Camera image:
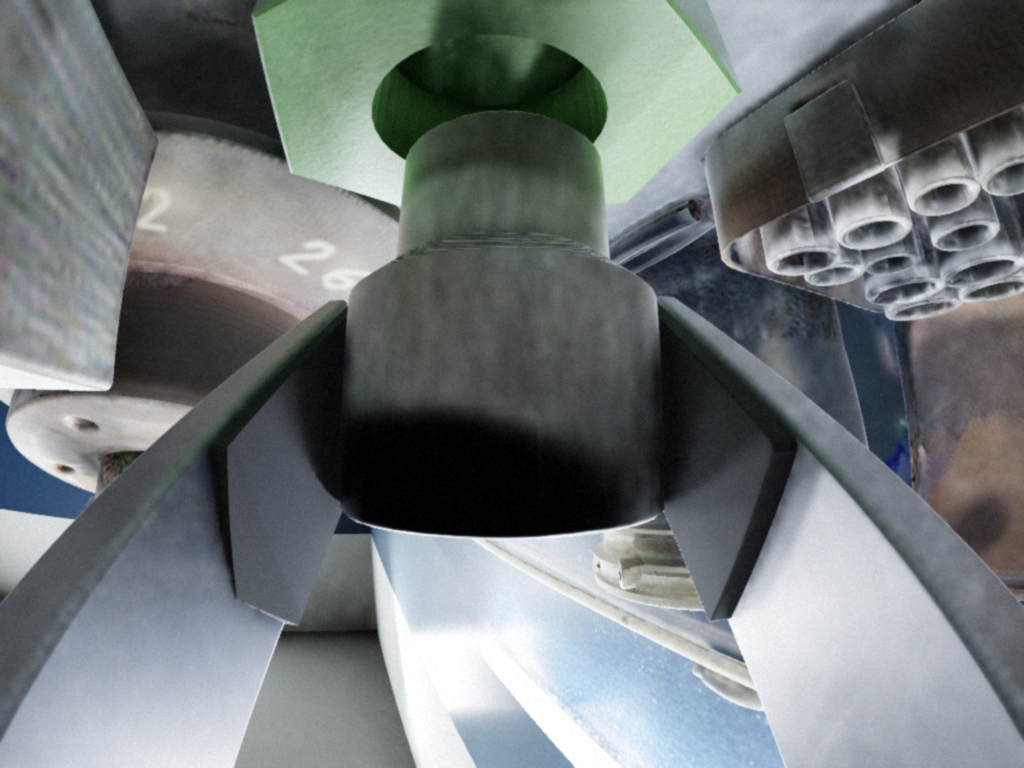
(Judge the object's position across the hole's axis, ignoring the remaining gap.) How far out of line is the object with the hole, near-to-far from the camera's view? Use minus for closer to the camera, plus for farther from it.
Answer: +9.9 mm

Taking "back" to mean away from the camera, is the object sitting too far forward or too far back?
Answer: too far back

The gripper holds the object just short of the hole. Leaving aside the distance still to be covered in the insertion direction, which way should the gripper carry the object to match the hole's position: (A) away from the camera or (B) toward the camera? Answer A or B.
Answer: B

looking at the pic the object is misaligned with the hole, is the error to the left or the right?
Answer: to the right

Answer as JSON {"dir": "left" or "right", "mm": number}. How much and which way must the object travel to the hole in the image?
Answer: {"dir": "left", "mm": 2.5}

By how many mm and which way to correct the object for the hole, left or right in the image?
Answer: 2.5 mm left
